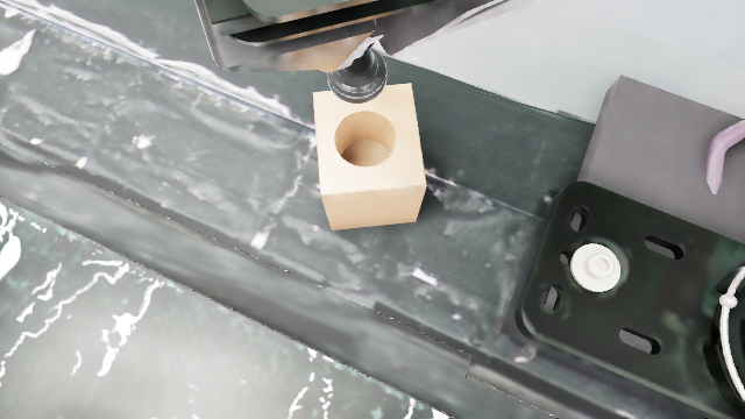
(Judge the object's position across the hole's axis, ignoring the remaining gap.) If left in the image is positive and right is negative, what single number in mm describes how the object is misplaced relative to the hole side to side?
+2 mm
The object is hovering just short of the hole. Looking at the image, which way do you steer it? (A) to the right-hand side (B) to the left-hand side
A
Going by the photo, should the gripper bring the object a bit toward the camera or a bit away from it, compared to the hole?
A bit toward the camera, 8 mm.
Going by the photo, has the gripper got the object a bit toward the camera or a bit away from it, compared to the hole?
A bit away from the camera, 8 mm.
